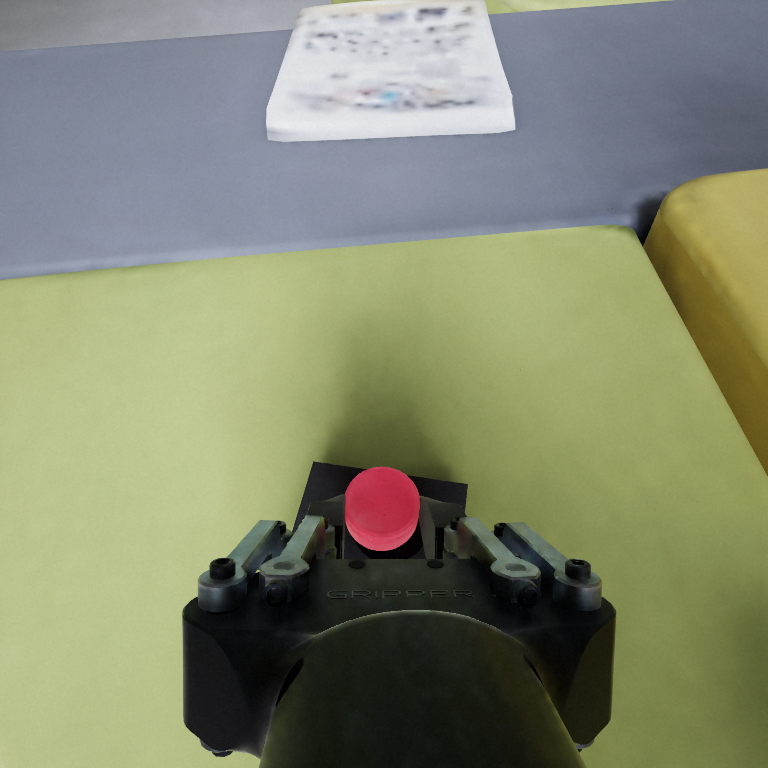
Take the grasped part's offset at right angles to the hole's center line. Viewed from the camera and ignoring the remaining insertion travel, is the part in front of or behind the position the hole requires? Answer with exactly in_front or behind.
behind
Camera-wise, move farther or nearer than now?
Nearer
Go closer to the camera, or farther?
Closer.
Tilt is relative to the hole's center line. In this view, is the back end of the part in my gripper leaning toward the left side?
No
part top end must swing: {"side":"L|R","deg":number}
{"side":"L","deg":4}
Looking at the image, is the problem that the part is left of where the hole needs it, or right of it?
It's left of it.
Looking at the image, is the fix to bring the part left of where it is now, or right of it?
The fix is to bring it right.
